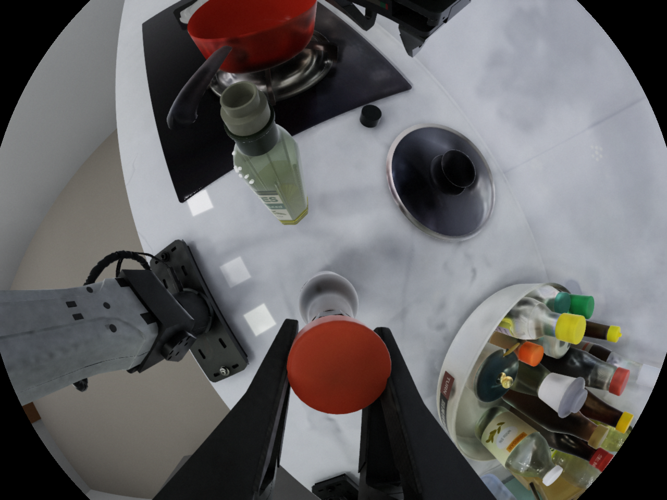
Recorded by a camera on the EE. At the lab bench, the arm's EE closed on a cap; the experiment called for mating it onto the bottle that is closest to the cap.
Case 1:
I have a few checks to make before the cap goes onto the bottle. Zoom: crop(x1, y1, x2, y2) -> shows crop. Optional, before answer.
crop(260, 250, 410, 400)
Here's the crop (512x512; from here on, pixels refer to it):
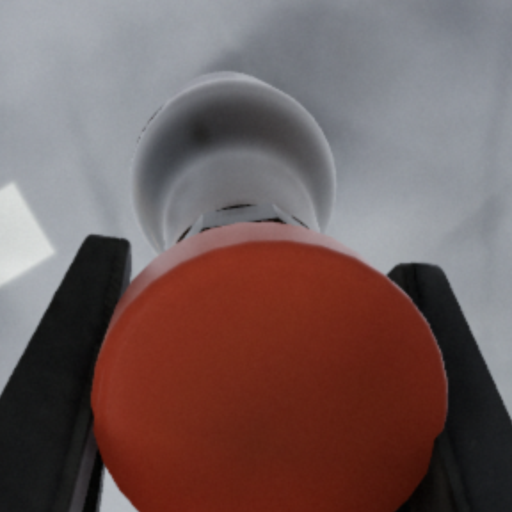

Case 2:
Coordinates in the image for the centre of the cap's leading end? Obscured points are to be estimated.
(259, 366)

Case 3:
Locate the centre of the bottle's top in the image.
(253, 308)

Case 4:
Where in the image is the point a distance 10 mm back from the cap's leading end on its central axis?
(270, 401)

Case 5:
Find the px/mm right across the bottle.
7.7

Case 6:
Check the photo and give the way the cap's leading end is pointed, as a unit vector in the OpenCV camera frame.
[-0.09, 0.12, 0.99]

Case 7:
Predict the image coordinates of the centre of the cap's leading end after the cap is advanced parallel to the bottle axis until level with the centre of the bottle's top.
(246, 290)

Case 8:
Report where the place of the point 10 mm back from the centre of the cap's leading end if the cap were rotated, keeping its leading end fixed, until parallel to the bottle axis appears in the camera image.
(266, 408)

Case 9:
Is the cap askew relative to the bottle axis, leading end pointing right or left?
left

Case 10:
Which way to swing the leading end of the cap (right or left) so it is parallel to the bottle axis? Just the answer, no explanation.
right

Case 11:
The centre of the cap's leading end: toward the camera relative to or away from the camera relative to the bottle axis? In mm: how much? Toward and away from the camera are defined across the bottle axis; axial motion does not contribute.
2.6 mm toward

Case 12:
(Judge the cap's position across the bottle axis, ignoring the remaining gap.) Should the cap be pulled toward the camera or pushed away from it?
pushed

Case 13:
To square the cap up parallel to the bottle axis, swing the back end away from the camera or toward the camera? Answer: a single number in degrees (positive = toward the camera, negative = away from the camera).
-3

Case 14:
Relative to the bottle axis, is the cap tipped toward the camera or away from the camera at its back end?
toward
